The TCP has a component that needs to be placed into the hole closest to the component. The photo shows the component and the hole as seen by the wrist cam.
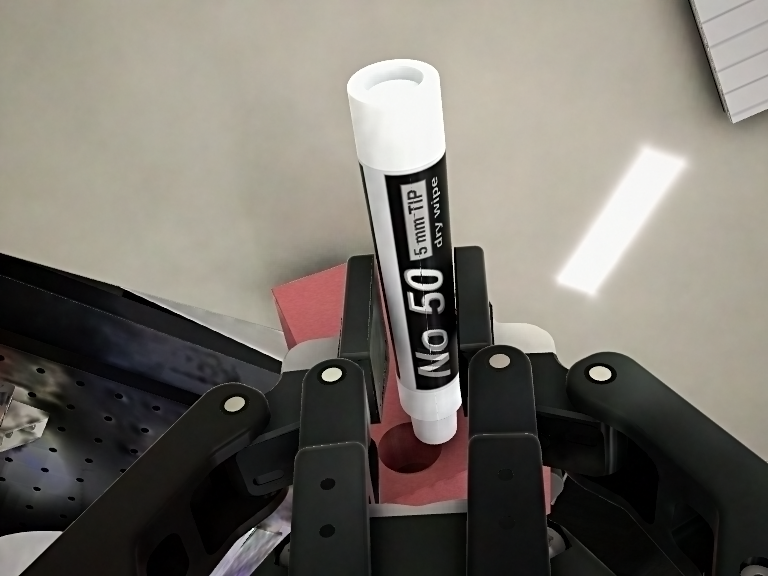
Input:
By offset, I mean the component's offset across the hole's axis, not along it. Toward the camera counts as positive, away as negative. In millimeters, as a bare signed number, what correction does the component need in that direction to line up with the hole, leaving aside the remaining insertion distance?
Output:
1.2
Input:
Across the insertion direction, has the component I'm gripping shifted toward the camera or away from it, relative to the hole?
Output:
It has shifted away from the camera.
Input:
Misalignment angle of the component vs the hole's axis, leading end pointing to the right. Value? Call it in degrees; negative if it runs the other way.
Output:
-1
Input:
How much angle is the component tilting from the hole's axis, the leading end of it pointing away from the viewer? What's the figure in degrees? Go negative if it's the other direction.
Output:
0
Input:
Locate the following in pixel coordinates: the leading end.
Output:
(435, 427)
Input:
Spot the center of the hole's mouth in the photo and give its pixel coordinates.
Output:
(409, 447)
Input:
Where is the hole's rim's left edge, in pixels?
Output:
(377, 451)
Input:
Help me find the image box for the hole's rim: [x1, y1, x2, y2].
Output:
[378, 422, 442, 473]
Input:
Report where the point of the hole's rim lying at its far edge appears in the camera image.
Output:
(406, 422)
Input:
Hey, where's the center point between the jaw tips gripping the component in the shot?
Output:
(418, 284)
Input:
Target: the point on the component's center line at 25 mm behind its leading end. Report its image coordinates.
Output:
(427, 364)
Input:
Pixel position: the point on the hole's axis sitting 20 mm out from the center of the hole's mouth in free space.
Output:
(401, 398)
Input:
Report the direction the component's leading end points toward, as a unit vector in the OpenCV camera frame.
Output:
[0.12, 0.76, 0.64]
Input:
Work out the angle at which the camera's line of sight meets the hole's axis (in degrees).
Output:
39
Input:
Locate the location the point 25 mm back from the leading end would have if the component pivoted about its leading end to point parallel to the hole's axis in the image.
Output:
(426, 363)
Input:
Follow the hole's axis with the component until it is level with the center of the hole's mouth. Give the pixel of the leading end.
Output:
(436, 439)
